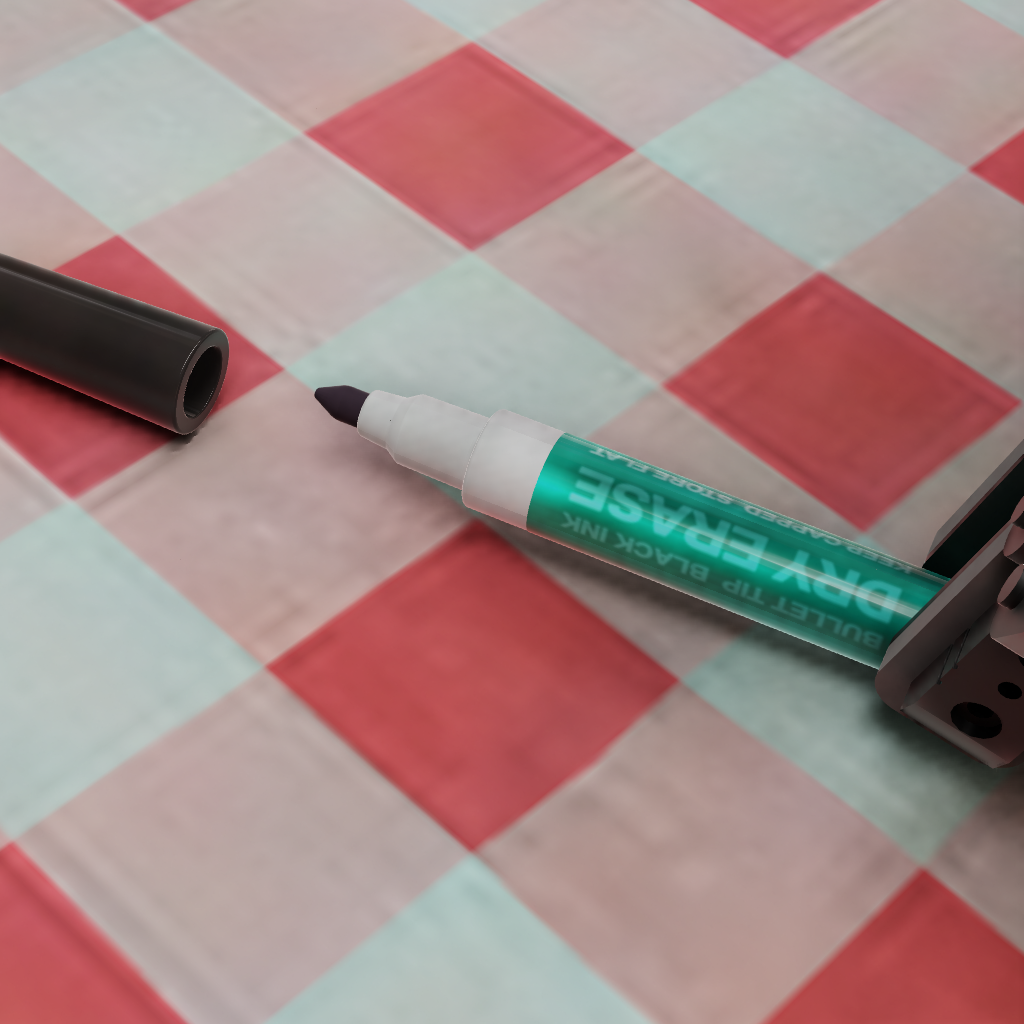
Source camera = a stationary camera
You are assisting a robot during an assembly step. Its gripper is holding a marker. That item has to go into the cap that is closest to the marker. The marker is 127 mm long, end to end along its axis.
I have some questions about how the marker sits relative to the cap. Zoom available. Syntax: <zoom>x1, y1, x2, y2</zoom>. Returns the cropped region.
<zoom>70, 170, 450, 550</zoom>
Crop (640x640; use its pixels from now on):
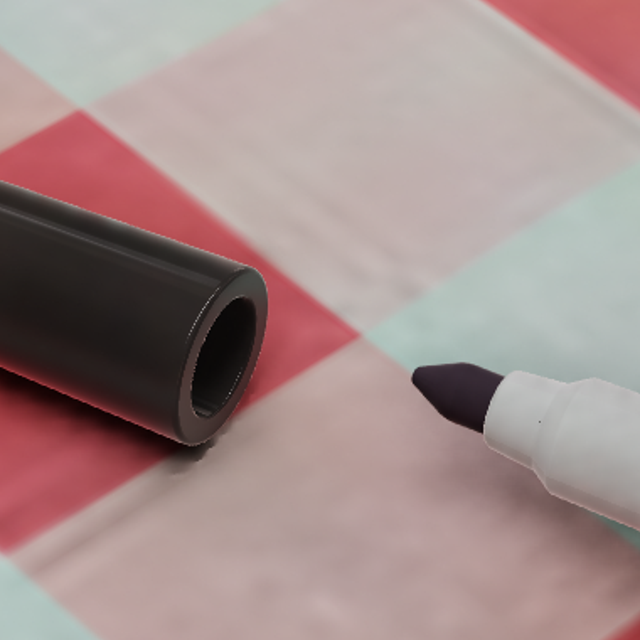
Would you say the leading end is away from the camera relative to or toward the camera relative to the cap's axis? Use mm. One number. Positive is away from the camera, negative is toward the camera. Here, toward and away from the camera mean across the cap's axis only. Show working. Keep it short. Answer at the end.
Leading end at (414, 374), cap at (223, 357)
Gap along the axis ≈ 17.7 mm
Pushed straight in, it lands at (230, 304)
Its miss has a component of 12.4 px toward the camera
Scale that way ≈ 4.33 px/mm
Offset = 12.4 / 4.33 = 2.9 mm
Answer: -2.9
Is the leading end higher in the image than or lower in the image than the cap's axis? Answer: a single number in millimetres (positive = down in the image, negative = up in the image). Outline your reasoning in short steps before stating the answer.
Leading end at (414, 374), cap at (223, 357)
Gap along the axis ≈ 17.7 mm
Pushed straight in, it lands at (230, 304)
Its miss has a component of 52.5 px up in the image
Scale that way ≈ 11.62 px/mm
Offset = 52.5 / 11.62 = 4.5 mm
Answer: -4.5
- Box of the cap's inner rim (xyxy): [191, 298, 254, 417]
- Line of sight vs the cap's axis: 68°
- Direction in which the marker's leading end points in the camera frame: [-0.91, -0.36, 0.21]
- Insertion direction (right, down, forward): [-0.91, -0.35, 0.22]
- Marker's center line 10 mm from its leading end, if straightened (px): (519, 414)
